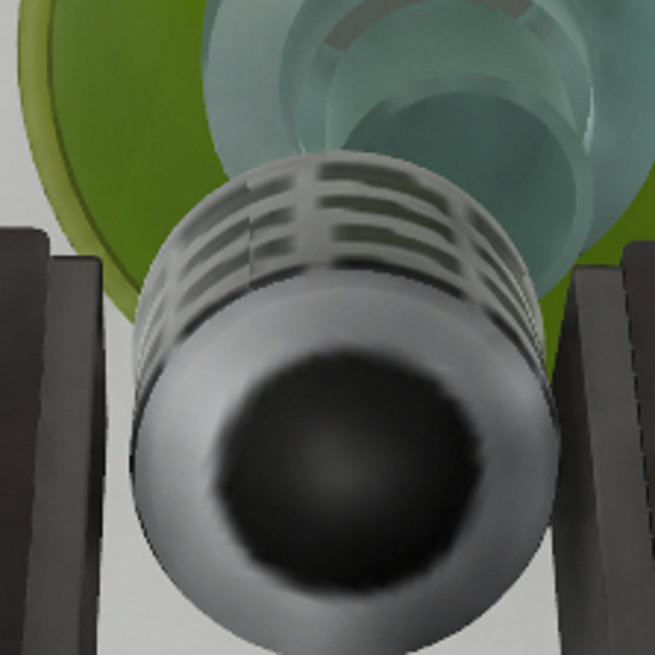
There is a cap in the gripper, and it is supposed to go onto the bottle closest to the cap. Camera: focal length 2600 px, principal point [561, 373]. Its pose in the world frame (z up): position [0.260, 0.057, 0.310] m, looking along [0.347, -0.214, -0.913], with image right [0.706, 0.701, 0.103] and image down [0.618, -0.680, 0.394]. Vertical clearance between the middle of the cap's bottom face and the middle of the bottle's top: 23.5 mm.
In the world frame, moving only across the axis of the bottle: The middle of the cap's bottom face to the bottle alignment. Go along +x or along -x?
+x
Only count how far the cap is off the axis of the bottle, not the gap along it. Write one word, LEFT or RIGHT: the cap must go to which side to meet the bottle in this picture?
RIGHT
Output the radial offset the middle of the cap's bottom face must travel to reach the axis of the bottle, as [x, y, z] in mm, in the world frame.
[5.8, 8.3, 0.0]
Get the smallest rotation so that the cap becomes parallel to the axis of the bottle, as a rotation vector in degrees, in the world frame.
[3, 3, 0]
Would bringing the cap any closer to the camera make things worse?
No
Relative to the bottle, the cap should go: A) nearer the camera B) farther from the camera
A
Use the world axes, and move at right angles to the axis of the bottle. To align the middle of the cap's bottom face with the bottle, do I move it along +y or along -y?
+y
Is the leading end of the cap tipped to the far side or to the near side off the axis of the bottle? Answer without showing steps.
far side
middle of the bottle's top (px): [462, 201]
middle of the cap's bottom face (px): [339, 349]
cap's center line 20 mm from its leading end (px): [347, 455]
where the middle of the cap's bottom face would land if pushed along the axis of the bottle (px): [331, 229]
